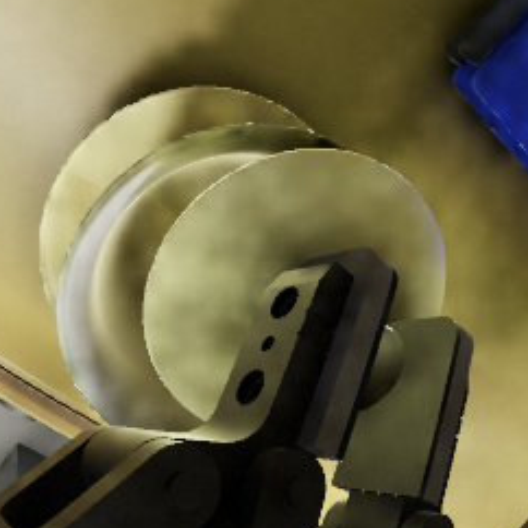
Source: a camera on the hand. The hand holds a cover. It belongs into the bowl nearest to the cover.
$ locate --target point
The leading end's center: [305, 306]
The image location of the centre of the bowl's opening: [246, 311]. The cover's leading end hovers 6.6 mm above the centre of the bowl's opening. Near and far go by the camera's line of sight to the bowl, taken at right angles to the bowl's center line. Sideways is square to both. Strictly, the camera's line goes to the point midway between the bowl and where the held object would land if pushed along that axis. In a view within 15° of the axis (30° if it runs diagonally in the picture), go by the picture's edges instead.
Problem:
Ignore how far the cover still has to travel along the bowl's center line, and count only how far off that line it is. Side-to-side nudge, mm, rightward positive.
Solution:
-12 mm
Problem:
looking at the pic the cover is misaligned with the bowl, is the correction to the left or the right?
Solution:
to the left
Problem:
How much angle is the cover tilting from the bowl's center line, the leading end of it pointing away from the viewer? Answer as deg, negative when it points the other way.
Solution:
0
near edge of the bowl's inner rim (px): [138, 174]
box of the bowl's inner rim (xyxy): [67, 139, 400, 451]
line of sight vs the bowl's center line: 30 degrees
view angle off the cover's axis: 34 degrees
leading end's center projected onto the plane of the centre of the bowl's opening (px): [295, 295]
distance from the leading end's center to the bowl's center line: 13 mm
